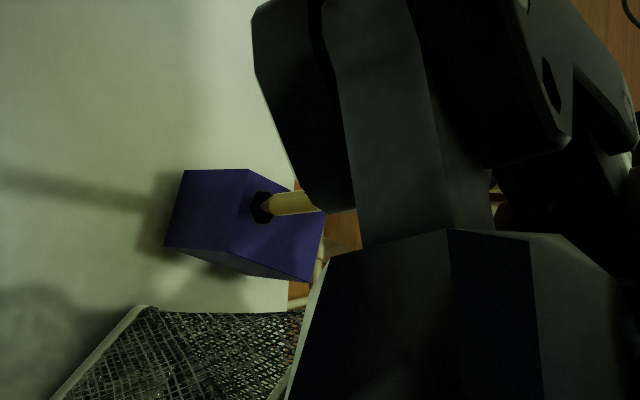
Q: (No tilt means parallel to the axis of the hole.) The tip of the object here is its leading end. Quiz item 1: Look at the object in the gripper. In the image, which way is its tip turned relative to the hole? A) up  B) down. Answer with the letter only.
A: B
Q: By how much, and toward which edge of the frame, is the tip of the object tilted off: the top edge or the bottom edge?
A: 5.4° toward the bottom edge
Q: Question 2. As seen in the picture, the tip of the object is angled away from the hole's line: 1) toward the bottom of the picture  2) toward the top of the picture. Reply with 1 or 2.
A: 1
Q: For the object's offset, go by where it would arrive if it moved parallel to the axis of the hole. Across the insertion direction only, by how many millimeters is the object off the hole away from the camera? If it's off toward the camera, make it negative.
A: -3 mm
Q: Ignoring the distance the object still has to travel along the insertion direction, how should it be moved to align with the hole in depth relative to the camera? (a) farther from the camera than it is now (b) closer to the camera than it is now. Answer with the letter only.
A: a
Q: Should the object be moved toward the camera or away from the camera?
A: away from the camera
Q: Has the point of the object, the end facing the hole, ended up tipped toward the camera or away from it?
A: Away from it
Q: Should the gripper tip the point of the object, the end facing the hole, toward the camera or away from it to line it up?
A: Toward the camera
